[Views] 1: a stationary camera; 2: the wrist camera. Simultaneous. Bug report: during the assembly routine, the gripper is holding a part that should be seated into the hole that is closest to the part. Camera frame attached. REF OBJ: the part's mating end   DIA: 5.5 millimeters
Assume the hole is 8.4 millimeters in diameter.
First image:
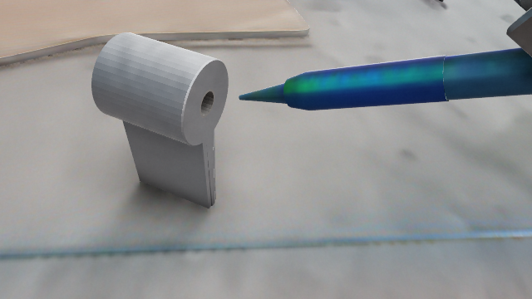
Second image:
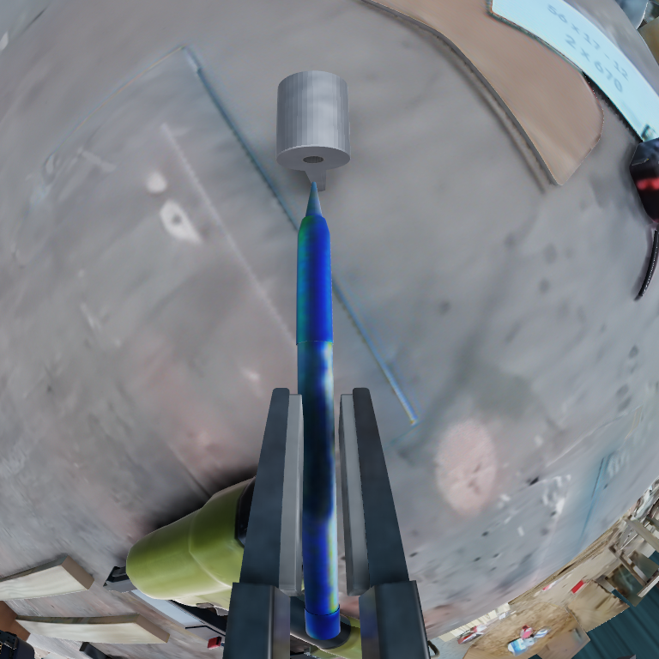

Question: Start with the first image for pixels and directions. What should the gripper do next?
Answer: Tilt the part's rear end 19° toward the bottom of the picture and 16° further from the camera, pivoting on its leading end. Move the part 5.2 mm toward the bottom of the picture and 4.0 mm further from the camera. Then guide it straight in.
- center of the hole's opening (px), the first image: (207,103)
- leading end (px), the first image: (240,97)
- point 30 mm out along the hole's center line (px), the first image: (289,130)
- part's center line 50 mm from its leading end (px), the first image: (395,83)
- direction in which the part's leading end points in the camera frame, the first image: [-0.85, 0.02, 0.53]
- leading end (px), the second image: (313,182)
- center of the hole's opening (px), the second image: (313,159)
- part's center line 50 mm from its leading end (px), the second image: (314,305)
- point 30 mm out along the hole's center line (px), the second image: (314,229)
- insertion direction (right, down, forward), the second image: [-0.02, -0.98, -0.17]
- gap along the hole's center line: 12.2 mm
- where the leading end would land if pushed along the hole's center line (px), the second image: (313,154)
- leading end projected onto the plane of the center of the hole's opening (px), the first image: (207,86)

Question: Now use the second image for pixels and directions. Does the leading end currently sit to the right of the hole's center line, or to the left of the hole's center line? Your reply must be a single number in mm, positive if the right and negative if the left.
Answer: 0.1
